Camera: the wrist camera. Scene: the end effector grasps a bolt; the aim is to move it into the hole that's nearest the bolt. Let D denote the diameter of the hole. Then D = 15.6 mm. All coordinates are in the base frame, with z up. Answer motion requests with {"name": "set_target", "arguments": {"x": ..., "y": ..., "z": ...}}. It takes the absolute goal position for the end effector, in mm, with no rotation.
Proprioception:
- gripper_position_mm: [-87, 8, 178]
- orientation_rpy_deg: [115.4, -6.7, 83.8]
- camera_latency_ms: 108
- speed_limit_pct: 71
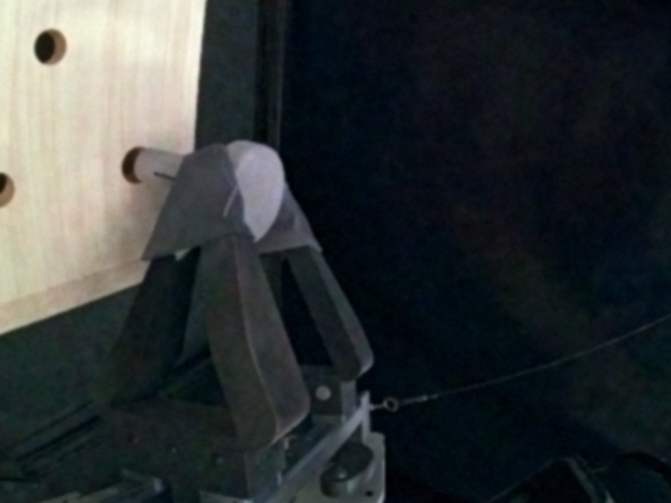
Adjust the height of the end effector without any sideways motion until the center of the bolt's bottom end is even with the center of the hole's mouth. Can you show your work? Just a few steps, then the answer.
Now at [-87, 8, 178]
Move by [0, 0, -4]
x: -87 + 0 = -87
y: 8 + 0 = 8
z: 178 - 4 = 174
Answer: {"name": "set_target", "arguments": {"x": -87, "y": 8, "z": 174}}
